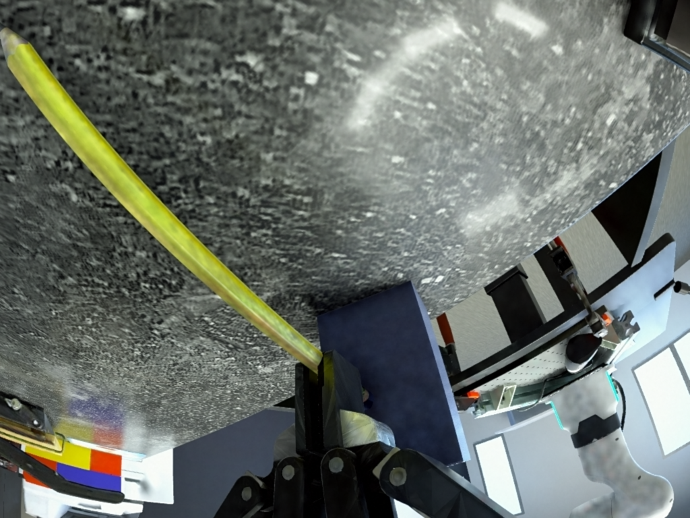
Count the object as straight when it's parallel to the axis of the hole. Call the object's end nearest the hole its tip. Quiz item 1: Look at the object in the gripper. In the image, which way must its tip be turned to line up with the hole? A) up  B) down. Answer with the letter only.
A

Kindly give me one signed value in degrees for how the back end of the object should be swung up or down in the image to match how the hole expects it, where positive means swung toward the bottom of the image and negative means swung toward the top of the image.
+6.4°

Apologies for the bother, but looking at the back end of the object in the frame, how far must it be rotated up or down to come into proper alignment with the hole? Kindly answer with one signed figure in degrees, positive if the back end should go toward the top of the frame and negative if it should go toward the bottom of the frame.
-6.4°

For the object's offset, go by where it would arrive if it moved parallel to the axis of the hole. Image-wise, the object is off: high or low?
High

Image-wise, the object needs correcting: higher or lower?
Lower

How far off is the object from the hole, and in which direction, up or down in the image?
1 mm up

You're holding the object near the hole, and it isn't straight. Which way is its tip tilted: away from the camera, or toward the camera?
toward

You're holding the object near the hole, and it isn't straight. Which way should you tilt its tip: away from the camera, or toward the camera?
away

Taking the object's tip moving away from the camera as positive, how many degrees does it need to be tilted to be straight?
9.2°
